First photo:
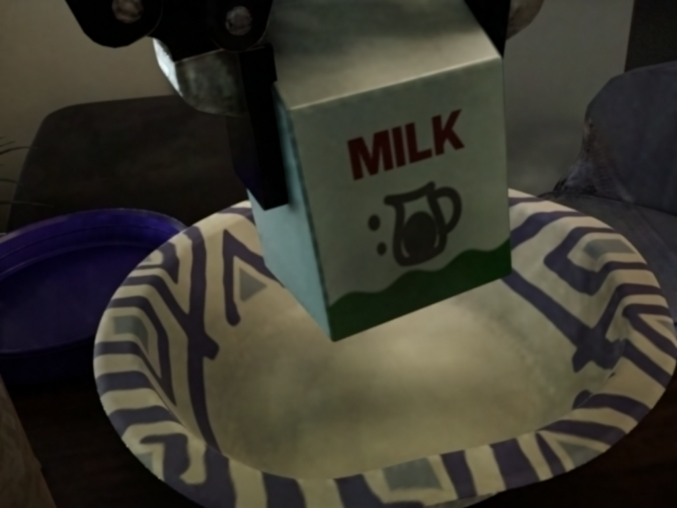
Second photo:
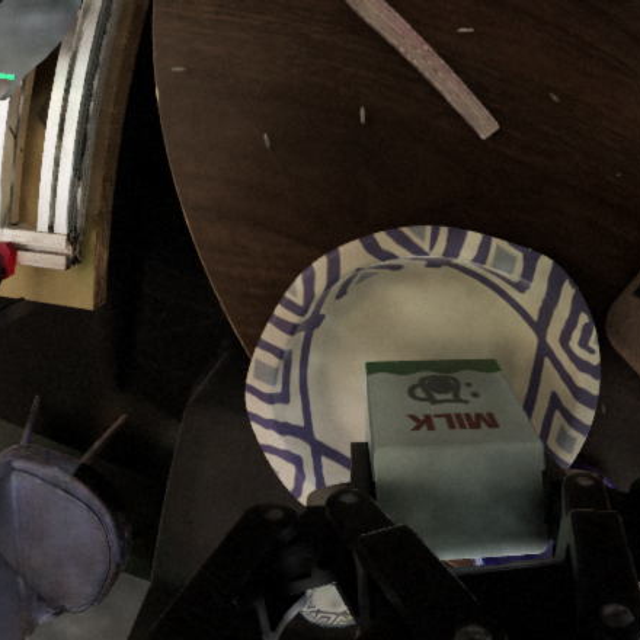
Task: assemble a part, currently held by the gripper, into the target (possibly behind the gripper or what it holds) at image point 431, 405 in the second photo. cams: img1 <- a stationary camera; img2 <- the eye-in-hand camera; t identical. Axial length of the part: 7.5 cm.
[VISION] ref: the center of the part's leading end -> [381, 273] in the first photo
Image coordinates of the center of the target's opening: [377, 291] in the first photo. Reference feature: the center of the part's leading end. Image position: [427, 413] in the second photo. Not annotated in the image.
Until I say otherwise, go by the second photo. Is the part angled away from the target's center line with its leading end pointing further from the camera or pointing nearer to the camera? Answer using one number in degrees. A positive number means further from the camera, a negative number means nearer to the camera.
-6

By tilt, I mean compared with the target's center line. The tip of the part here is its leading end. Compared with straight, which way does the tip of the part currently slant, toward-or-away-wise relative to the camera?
Toward the camera

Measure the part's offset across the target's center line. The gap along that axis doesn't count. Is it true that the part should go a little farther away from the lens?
No
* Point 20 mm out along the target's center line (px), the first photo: [373, 227]
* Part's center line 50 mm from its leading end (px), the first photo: [354, 90]
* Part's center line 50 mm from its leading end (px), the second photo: [448, 498]
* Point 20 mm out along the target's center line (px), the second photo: [437, 429]
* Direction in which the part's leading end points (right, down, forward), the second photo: [-0.05, -0.56, 0.82]
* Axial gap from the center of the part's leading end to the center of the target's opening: 4.6 mm
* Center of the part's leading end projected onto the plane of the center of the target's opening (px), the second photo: [425, 407]
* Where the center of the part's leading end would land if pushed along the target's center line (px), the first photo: [382, 287]

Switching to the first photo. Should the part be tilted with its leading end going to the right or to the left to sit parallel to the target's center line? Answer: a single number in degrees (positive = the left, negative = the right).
5

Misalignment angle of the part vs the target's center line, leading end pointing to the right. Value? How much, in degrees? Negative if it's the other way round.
5
